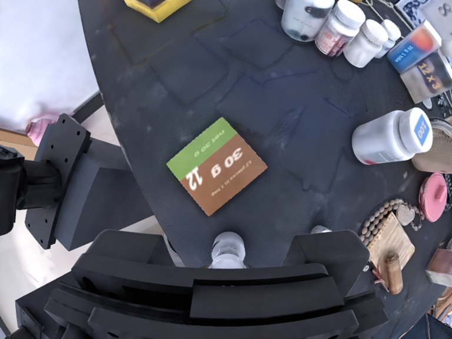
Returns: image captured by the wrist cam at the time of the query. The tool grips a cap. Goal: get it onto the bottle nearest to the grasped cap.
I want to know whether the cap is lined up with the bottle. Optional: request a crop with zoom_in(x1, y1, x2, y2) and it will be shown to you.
zoom_in(180, 220, 280, 320)
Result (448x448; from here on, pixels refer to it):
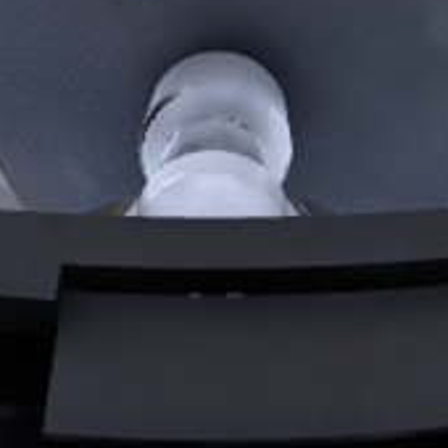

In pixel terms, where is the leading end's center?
(213, 214)

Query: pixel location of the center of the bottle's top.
(213, 178)

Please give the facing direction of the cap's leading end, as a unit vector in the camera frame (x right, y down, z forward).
[0.01, 0.03, 1.00]

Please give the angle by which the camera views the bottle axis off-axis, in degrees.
22.6°

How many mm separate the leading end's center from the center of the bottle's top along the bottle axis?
13.5 mm

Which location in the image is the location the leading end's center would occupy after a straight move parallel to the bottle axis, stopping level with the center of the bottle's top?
(214, 186)

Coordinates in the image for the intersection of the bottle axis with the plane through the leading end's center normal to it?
(212, 206)

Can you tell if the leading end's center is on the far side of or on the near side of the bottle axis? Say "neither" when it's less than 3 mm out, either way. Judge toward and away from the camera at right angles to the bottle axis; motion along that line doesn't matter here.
neither

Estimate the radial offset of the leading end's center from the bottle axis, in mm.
1.6 mm
